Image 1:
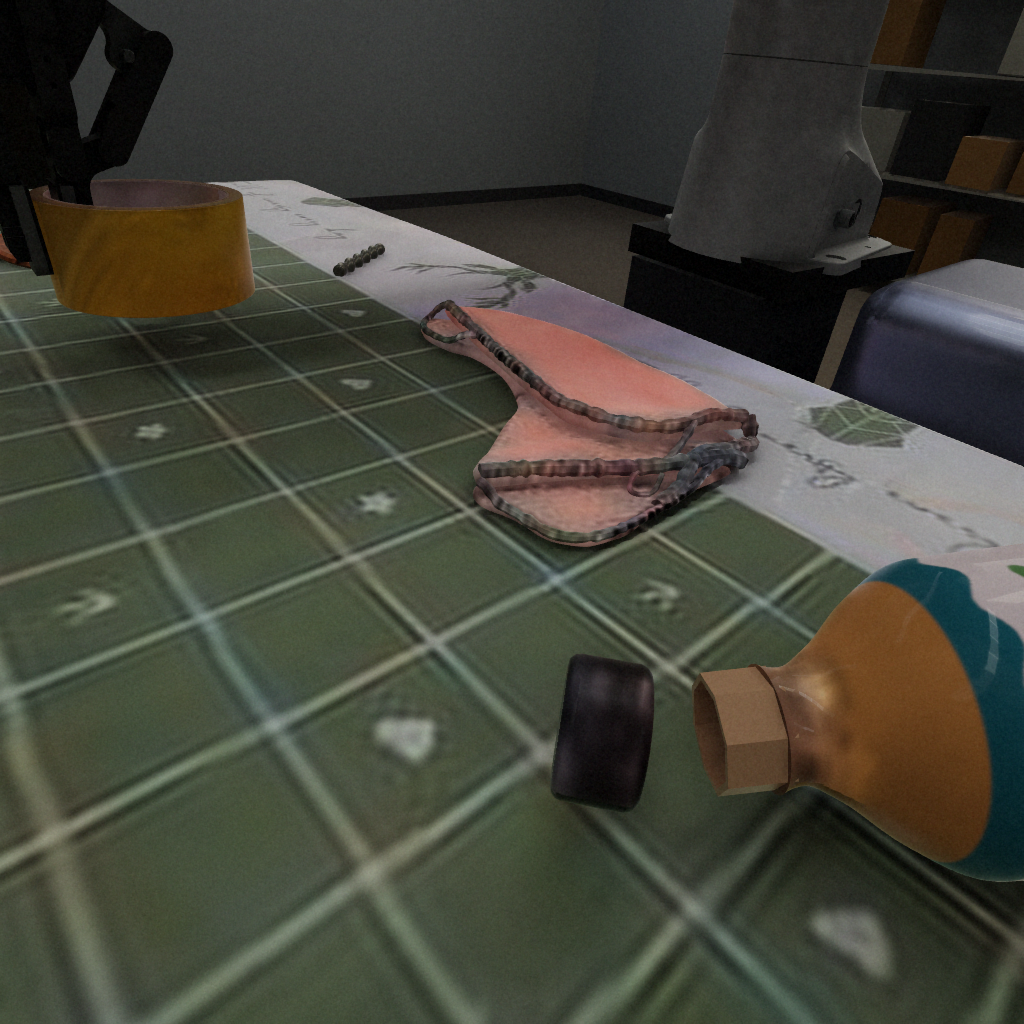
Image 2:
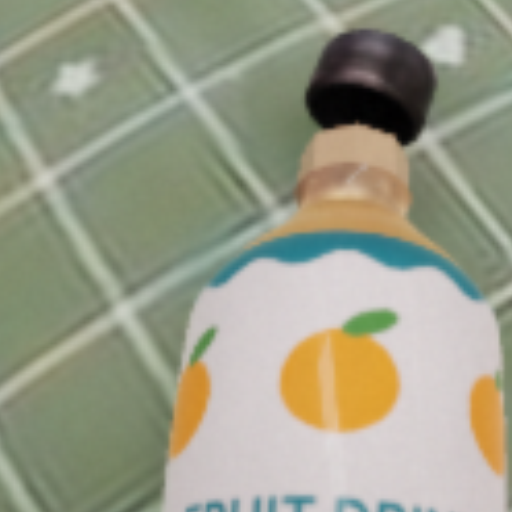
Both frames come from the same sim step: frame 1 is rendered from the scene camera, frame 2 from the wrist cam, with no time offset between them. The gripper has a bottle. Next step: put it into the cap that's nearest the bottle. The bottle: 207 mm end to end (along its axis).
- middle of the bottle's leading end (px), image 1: [708, 733]
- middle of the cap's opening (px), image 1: [641, 737]
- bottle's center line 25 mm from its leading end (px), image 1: [828, 721]
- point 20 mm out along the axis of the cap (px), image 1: [739, 755]
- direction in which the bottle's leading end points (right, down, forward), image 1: [-0.99, 0.10, 0.00]
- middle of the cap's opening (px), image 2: [362, 118]
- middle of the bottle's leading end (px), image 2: [354, 158]
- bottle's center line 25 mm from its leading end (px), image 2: [349, 248]
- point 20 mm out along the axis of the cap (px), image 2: [338, 186]
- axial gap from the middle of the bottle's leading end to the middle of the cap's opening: 13.2 mm
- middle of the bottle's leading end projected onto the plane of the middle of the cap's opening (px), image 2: [370, 114]
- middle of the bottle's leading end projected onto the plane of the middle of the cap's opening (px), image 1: [644, 722]

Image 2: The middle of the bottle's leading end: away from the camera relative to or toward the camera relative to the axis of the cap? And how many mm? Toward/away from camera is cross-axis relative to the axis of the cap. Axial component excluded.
2.8 mm toward

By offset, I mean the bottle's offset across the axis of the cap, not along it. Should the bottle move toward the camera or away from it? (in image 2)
away

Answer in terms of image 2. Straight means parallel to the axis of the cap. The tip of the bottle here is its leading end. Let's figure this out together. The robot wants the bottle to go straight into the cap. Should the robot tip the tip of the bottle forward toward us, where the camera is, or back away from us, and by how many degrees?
Forward toward us, 11 degrees.

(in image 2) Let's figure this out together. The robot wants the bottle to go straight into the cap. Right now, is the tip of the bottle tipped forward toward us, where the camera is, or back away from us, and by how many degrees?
Back away from us, 11 degrees.

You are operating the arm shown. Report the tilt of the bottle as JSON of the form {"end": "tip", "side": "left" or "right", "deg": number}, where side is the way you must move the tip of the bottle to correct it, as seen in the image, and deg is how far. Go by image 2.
{"end": "tip", "side": "right", "deg": 12}

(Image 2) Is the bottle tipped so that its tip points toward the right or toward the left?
Its tip points toward the left.
